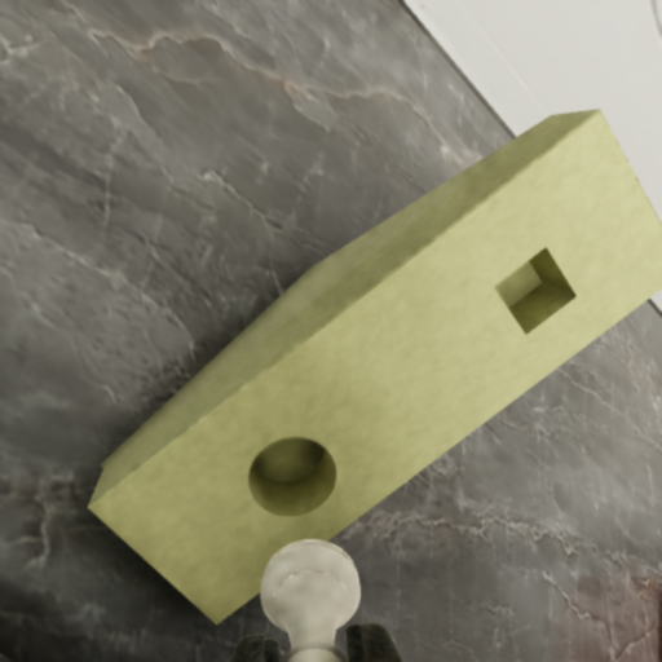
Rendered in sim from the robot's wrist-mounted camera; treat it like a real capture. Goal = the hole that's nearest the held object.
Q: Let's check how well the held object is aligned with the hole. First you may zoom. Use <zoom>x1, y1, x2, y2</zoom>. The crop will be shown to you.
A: <zoom>120, 262, 520, 662</zoom>
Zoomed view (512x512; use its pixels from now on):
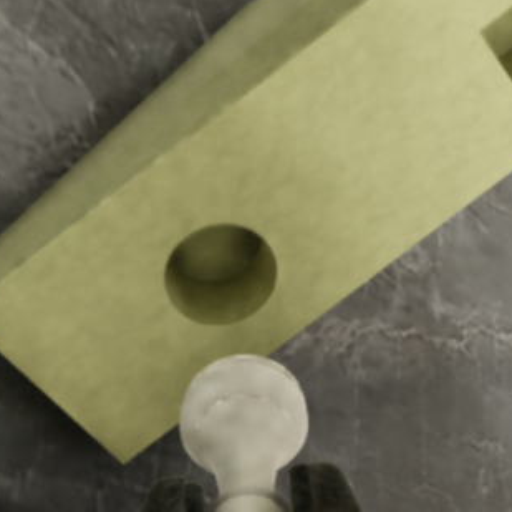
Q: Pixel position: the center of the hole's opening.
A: (221, 275)
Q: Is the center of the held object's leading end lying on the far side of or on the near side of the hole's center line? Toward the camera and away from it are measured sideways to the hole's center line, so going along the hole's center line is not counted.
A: far side
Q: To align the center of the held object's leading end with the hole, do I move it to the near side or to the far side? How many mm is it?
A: near side, 2.0 mm
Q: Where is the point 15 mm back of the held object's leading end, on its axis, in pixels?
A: (246, 482)
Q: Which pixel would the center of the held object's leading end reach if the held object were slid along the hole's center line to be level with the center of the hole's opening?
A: (221, 285)
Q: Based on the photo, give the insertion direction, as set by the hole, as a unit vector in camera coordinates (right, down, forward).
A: [-0.15, -0.27, 0.95]
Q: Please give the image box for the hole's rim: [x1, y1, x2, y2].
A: [164, 223, 277, 325]
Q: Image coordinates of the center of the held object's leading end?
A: (243, 404)
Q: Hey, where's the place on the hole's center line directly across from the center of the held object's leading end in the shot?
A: (242, 392)
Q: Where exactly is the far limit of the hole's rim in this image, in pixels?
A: (230, 324)
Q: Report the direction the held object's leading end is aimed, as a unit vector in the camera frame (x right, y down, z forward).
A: [-0.06, -0.28, 0.96]
